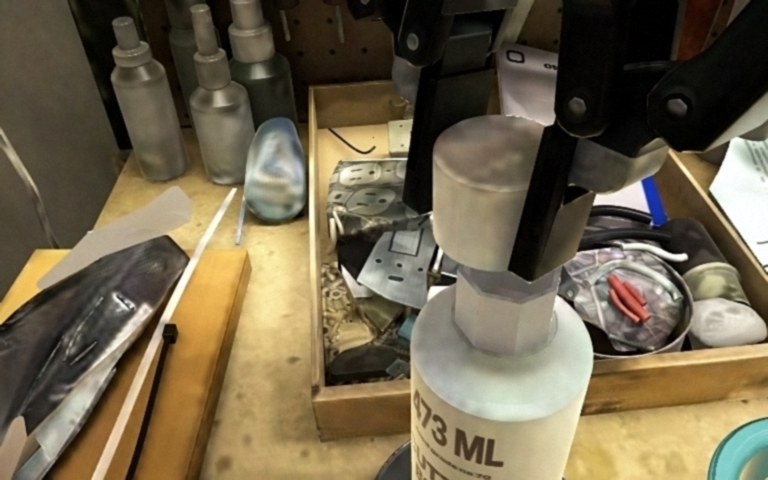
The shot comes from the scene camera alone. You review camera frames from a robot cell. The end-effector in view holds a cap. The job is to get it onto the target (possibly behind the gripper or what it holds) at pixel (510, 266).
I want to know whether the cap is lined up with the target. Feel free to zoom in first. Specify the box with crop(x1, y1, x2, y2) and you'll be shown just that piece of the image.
crop(350, 100, 600, 350)
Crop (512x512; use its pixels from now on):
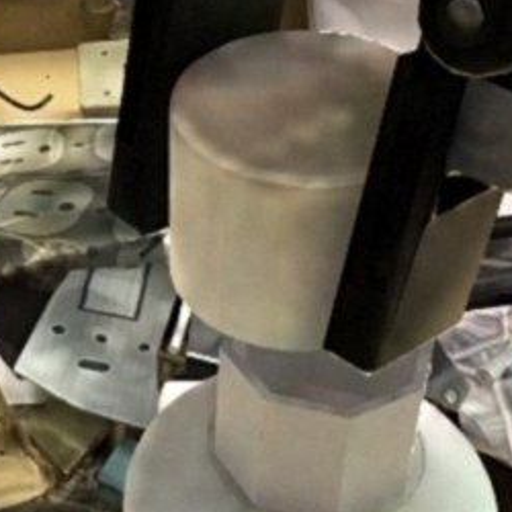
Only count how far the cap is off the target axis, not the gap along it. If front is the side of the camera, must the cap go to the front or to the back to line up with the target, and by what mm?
To the front, 8.6 mm.
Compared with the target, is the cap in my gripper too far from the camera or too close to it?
It's too far from the camera.
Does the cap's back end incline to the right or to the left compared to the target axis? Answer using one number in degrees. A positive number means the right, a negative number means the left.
-0.9
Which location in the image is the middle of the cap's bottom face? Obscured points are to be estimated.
[295, 266]
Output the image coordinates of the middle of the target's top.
[328, 340]
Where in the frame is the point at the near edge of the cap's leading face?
[284, 352]
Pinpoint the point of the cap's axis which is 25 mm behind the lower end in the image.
[309, 101]
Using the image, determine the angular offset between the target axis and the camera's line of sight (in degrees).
47.4°
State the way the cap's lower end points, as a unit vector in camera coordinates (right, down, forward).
[0.05, 0.76, 0.65]
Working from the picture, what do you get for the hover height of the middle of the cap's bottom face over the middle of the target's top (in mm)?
4.1 mm
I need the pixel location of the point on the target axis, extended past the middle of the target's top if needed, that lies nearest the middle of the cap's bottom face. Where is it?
[331, 315]
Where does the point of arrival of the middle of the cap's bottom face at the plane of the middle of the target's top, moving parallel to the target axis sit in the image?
[293, 290]
